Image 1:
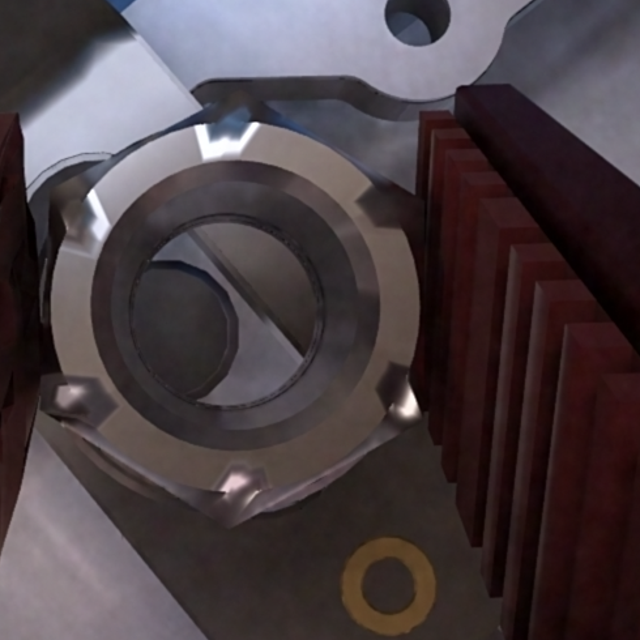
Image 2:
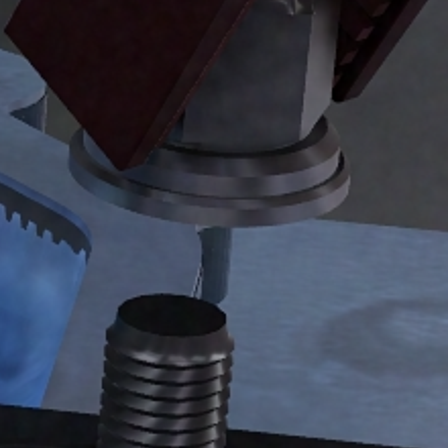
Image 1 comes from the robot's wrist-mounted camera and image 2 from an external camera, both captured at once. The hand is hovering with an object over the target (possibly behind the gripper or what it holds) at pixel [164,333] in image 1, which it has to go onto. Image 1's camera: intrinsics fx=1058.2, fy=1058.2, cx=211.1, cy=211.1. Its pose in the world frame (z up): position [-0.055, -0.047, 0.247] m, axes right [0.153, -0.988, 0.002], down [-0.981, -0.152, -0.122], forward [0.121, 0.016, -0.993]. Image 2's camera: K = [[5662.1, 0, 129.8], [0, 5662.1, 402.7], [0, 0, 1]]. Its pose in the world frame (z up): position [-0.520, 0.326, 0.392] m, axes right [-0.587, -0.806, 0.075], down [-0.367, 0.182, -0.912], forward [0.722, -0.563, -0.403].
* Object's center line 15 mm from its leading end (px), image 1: [230, 307]
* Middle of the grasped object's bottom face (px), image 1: [224, 313]
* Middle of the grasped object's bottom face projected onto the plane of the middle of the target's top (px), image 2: [197, 299]
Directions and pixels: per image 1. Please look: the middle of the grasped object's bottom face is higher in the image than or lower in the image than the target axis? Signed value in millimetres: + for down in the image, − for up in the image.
-2
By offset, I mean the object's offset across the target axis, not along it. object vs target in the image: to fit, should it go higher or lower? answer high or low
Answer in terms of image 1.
low
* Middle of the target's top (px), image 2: [172, 315]
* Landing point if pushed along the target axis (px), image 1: [222, 317]
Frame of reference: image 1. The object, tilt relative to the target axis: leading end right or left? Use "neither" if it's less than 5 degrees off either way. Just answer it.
neither
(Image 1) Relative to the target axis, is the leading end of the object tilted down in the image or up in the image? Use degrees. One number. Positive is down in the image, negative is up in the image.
0
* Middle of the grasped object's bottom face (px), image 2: [208, 174]
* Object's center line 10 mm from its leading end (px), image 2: [216, 91]
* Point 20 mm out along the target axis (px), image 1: [153, 331]
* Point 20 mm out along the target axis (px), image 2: [186, 151]
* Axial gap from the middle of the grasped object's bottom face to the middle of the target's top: 15 mm
